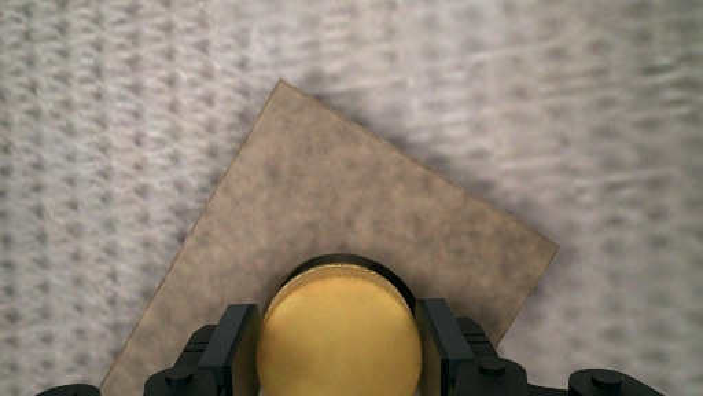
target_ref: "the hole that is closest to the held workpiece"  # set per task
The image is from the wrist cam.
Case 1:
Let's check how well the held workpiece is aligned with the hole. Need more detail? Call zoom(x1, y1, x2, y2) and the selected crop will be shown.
zoom(180, 46, 530, 396)
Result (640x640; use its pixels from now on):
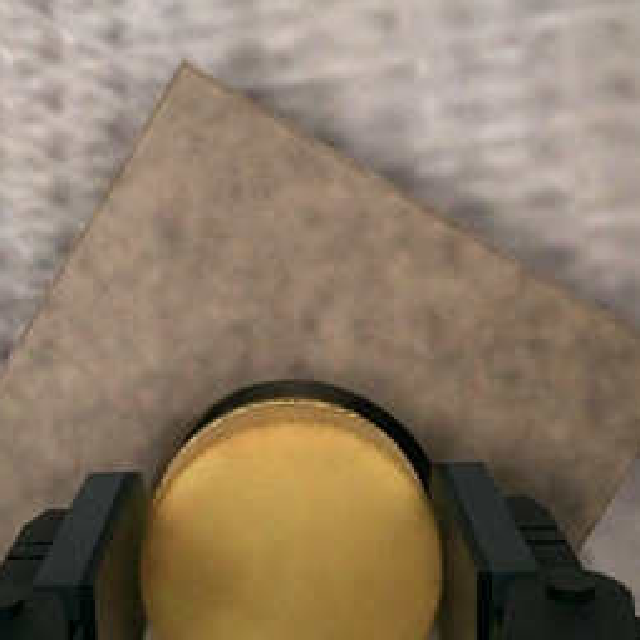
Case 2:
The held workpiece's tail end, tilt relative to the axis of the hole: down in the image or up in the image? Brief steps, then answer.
Leading end at [290, 536]
10 mm back along its center line: [291, 555]
If it were straight, that would be at [278, 553]
The difference has a component of 2.7 px down in the image
At about 7.51 px/mm, that's 2.7 / 7.51 = 0.4 mm
Its tail end leans asin(0.4 / 10) = 2° that way, so its leading end points up in the image
Answer: Down
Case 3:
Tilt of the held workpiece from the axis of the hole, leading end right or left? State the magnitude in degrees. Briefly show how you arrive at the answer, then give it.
Leading end at [290, 536]
10 mm back along its center line: [291, 555]
If it were straight, that would be at [278, 553]
The difference has a component of 13.1 px right
At about 7.4 px/mm, that's 13.1 / 7.4 = 1.8 mm
Its tail end leans asin(1.8 / 10) = 10° that way, so its leading end points left
Answer: Left, 10°
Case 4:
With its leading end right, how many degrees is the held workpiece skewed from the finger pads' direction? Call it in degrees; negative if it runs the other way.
-1
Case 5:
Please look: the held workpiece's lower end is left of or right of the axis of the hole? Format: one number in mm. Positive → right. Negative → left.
0.1
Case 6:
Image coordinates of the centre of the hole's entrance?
[294, 535]
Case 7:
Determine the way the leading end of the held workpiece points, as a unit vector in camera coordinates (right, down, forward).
[-0.04, -0.03, 1.00]
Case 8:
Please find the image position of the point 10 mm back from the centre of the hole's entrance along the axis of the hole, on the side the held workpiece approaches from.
[282, 551]
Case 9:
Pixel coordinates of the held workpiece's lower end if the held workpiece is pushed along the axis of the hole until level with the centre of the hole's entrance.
[294, 530]
